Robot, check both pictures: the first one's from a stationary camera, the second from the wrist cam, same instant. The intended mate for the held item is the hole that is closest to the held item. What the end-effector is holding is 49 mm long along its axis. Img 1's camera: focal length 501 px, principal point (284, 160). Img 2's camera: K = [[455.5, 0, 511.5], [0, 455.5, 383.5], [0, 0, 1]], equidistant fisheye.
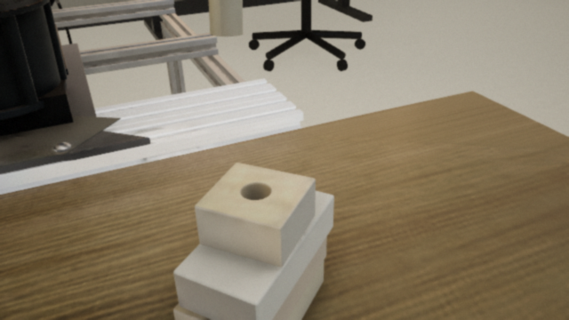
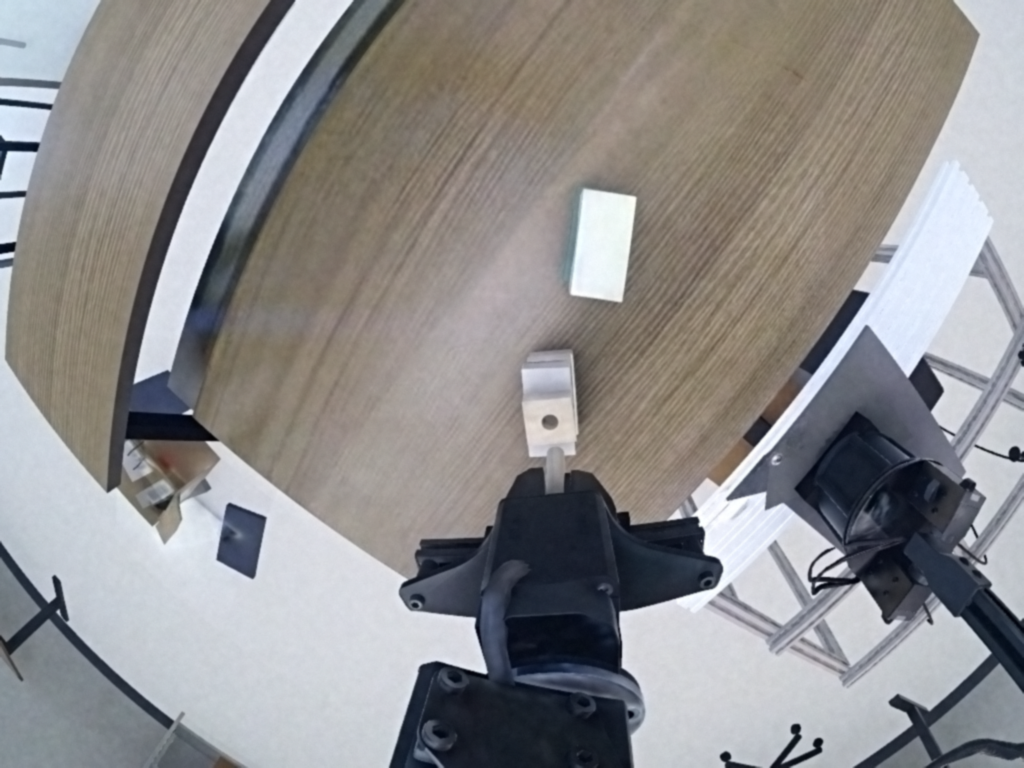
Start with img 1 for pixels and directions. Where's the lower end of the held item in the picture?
(226, 33)

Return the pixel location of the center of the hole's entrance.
(255, 190)

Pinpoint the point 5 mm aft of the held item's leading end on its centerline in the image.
(225, 14)

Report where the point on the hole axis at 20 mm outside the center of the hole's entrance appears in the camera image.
(252, 135)

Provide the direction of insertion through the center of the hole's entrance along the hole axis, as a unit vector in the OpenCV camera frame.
[0.02, 0.87, 0.50]

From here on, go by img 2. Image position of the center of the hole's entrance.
(550, 422)

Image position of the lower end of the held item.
(555, 454)

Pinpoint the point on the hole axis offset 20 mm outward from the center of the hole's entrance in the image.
(549, 435)

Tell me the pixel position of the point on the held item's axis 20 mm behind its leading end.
(556, 478)

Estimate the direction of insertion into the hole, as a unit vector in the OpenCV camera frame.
[0.10, -0.29, 0.95]

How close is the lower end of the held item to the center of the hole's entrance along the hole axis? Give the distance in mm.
51 mm

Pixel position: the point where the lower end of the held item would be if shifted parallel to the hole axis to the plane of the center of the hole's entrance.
(556, 416)

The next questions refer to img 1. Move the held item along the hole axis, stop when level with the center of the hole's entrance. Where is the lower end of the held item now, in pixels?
(239, 193)

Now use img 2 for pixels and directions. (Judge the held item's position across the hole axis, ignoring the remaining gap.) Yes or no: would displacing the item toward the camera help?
No

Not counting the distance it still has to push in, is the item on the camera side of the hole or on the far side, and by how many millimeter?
On the camera side, 4 mm.

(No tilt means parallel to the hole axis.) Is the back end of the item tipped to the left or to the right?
right

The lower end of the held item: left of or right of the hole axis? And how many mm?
3 mm right

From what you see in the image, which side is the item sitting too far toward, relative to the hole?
The right

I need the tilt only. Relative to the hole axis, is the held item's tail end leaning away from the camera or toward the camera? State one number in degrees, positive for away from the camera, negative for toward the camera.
7

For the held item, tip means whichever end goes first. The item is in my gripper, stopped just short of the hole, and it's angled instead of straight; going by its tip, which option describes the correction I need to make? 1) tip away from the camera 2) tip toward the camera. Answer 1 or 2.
1
